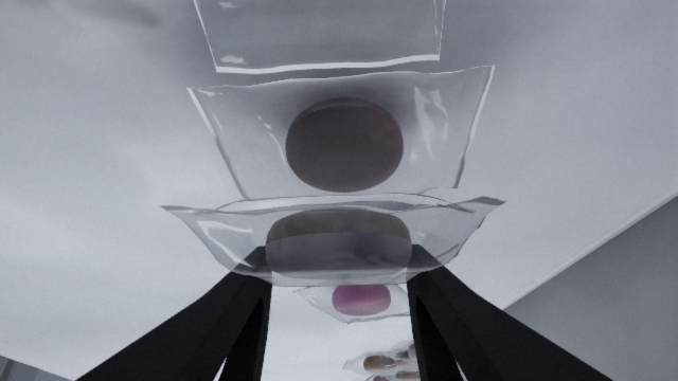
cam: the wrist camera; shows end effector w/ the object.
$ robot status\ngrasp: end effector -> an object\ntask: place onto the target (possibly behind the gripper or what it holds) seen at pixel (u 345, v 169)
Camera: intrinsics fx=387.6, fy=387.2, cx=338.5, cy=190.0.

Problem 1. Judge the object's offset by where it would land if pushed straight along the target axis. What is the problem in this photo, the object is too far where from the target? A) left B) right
A
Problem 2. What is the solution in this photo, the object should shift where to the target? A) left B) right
B
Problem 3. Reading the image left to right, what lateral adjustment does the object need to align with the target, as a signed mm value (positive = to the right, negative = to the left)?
+3.1 mm
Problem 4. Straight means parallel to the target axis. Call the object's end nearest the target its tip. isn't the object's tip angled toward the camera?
yes
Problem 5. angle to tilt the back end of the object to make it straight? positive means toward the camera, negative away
+16°
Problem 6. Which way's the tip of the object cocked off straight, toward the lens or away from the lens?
Toward
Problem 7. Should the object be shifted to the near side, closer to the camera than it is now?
No
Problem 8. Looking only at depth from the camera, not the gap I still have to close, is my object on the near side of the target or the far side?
It's on the near side.
